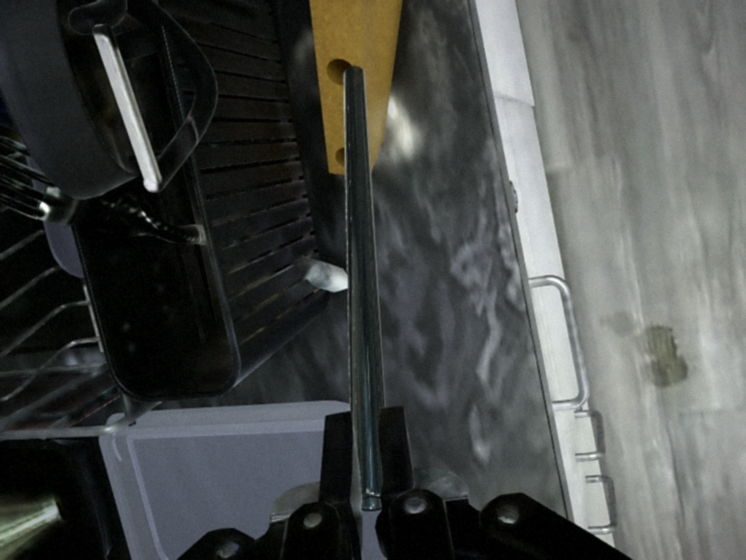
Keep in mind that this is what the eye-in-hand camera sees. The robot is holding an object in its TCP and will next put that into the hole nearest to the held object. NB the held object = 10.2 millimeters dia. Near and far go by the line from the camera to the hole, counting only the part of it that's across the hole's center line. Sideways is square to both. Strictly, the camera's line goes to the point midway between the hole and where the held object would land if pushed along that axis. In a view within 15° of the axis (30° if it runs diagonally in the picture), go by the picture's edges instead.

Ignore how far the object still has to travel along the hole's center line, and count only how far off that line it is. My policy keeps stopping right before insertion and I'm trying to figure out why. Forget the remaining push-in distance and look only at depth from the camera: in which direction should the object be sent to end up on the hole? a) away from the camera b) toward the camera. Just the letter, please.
a
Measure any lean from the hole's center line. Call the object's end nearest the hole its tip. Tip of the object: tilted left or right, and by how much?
Left by 13°
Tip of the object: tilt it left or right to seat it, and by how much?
Right by 13°
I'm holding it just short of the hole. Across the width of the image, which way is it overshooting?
To the right.
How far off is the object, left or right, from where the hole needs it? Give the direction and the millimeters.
6 mm right
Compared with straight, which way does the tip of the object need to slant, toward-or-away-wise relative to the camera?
Toward the camera
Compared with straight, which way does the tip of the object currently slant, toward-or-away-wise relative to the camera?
Away from the camera
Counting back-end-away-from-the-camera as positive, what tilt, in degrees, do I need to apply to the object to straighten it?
7 degrees
